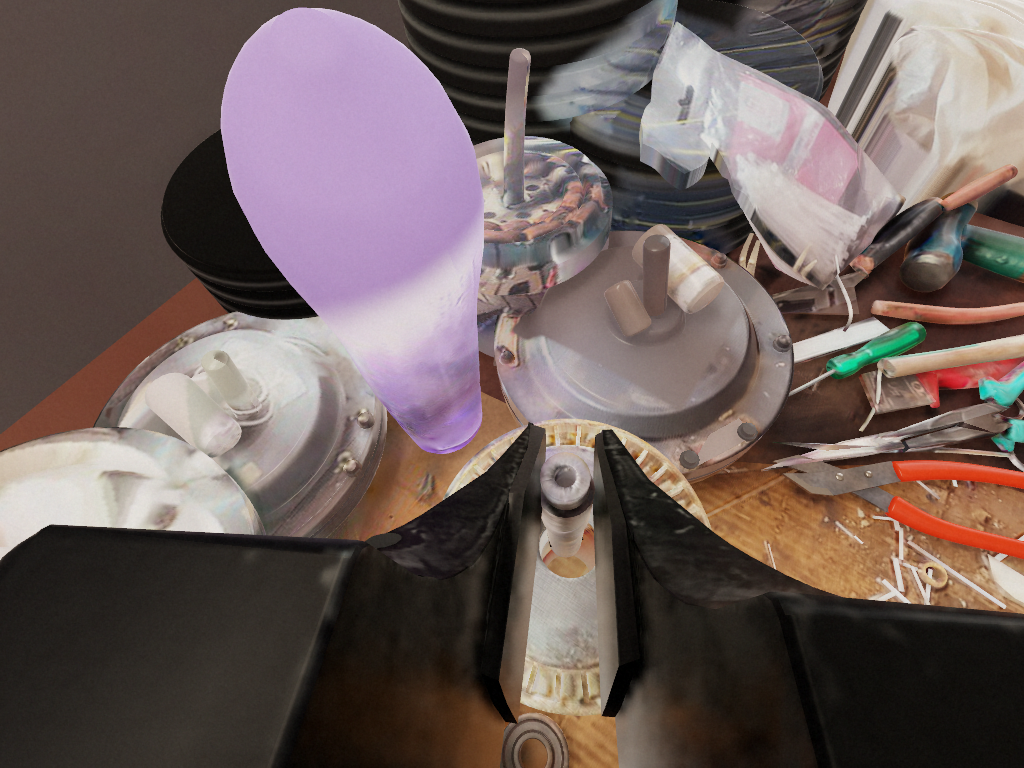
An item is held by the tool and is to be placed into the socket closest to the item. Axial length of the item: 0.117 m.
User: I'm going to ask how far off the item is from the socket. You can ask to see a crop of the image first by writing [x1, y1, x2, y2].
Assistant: [500, 480, 630, 610]
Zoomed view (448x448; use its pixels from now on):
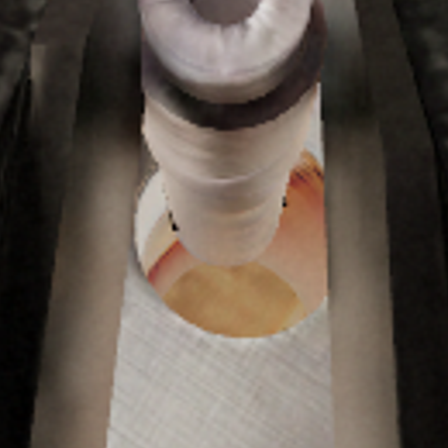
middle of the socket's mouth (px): (239, 227)
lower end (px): (224, 210)
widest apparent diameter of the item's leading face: 113 px
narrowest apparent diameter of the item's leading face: 107 px
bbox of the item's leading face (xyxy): [170, 155, 279, 267]
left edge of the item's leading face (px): (170, 211)
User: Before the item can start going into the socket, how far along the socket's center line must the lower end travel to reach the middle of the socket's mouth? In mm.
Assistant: Hard to tell when looking along the axis: probably 0 to 10 mm. A look from the side would settle it.
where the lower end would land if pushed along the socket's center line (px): (224, 213)
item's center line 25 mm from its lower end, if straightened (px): (226, 160)
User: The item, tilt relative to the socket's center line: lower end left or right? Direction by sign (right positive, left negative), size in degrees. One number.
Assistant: 0.7
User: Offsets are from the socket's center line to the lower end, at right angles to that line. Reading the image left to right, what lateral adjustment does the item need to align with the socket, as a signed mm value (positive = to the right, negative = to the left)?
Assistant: +1.9 mm
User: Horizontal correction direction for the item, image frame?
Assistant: right
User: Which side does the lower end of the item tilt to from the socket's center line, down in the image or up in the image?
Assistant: up
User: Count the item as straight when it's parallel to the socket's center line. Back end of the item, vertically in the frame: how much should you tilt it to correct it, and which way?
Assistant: 5.6°, up
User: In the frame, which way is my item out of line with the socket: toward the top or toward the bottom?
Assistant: top
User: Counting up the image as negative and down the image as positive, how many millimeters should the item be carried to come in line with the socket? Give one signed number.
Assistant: +1.7 mm
